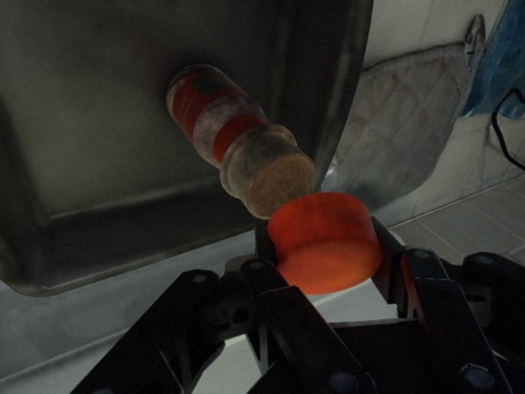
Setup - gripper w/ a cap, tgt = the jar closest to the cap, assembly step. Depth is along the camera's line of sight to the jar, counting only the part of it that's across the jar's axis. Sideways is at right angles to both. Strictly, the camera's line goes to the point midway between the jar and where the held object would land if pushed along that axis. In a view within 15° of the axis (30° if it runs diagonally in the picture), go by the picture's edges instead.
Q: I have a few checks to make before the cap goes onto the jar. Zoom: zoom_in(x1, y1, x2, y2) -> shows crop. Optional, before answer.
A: zoom_in(200, 100, 430, 330)
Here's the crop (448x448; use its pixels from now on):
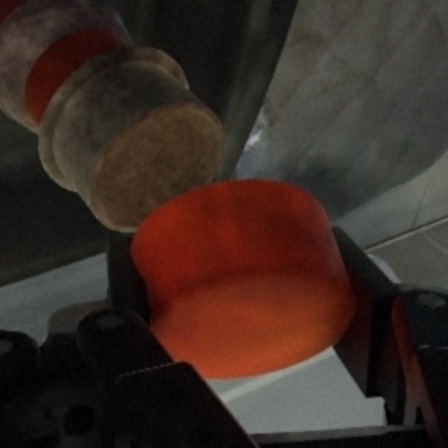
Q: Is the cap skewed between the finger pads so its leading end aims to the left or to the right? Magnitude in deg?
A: Left, 2 degrees
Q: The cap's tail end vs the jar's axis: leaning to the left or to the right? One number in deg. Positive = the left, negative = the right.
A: 25
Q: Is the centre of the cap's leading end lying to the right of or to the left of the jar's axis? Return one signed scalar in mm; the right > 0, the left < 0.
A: 0.0
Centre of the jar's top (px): (160, 171)
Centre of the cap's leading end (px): (228, 242)
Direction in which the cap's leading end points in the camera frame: [-0.10, -0.77, 0.63]
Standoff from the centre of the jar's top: 28.1 mm
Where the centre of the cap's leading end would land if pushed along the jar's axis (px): (160, 171)
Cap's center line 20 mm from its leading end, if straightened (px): (286, 303)
